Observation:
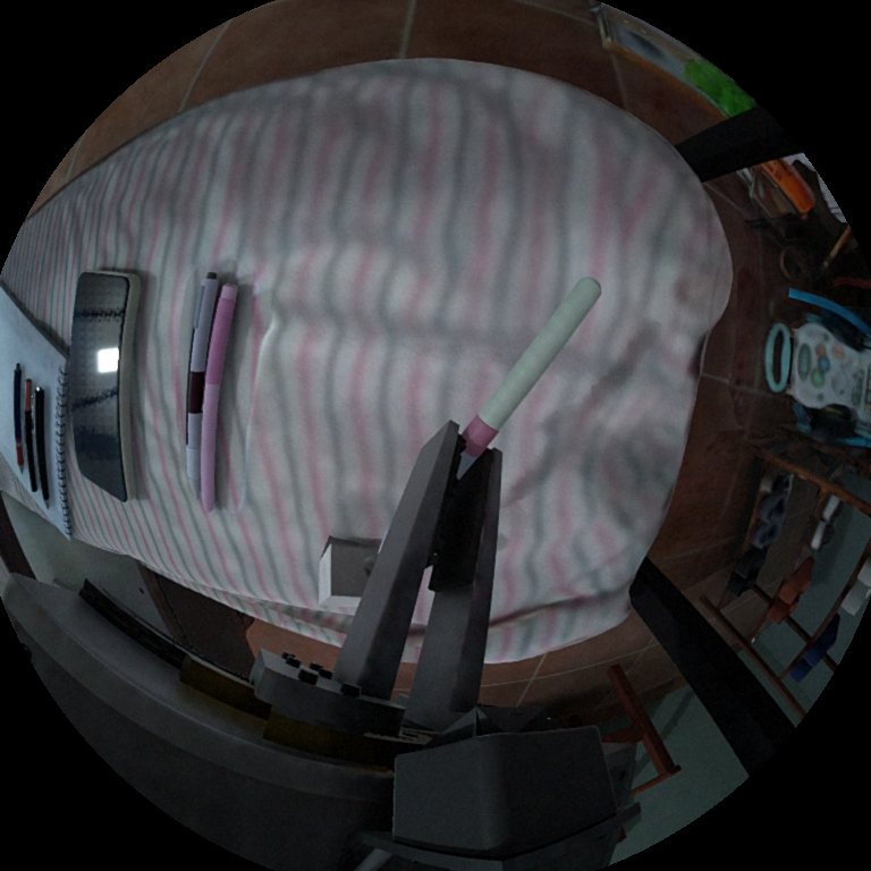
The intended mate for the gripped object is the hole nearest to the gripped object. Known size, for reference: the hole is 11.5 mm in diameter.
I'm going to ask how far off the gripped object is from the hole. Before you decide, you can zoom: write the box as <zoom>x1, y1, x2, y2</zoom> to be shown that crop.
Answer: <zoom>310, 530, 430, 650</zoom>
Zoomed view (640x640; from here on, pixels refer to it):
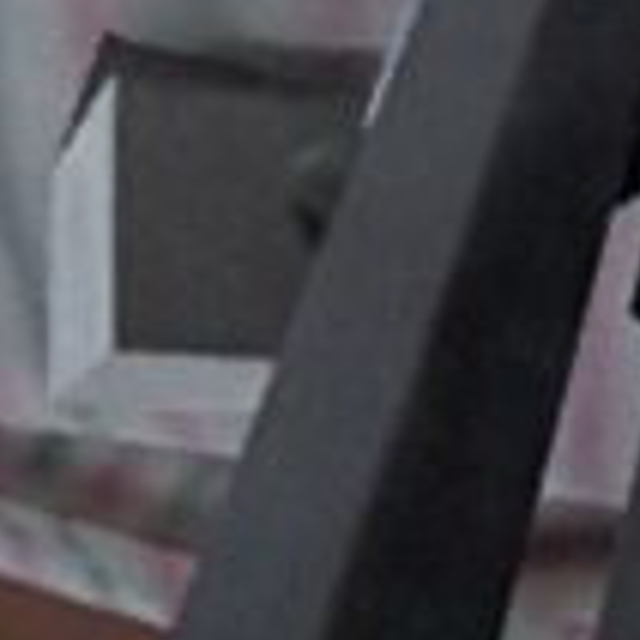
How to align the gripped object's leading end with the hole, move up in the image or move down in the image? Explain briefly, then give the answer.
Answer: Leading end at (380, 129), hole at (350, 200)
Gap along the axis ≈ 13.2 mm
Pushed straight in, it lands at (333, 169)
Its miss has a component of 27.8 px up in the image
Scale that way ≈ 10.64 px/mm
Offset = 27.8 / 10.64 = 2.6 mm
=> Down
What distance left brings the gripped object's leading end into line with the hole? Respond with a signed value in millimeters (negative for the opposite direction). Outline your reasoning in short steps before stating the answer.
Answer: Leading end at (380, 129), hole at (350, 200)
Gap along the axis ≈ 13.2 mm
Pushed straight in, it lands at (333, 169)
Its miss has a component of 19.3 px left
Scale that way ≈ 11.0 px/mm
Offset = 19.3 / 11.0 = 1.8 mm
=> -1.8
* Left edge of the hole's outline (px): (286, 188)
